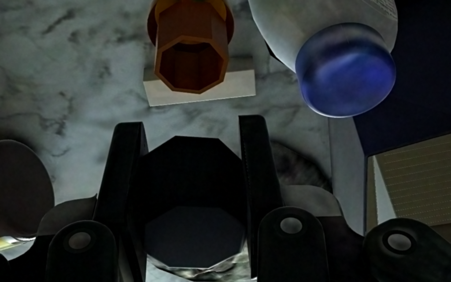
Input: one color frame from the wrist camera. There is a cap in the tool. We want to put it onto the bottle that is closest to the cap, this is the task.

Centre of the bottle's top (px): (191, 66)
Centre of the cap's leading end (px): (191, 170)
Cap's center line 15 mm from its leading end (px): (192, 216)
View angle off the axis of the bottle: 38.8°
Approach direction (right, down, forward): [-0.05, -0.73, 0.68]
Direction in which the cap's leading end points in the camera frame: [-0.06, -0.67, 0.74]
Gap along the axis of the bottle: 34 mm
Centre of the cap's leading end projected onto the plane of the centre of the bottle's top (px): (190, 83)
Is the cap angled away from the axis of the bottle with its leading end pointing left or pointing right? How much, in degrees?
Left, 0.4°
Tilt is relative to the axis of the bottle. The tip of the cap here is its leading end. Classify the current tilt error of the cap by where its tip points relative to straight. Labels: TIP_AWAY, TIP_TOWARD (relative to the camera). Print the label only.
TIP_AWAY
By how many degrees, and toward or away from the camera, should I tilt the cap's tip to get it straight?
4.4 degrees, toward the camera.
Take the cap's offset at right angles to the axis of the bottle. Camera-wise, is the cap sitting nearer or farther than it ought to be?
farther
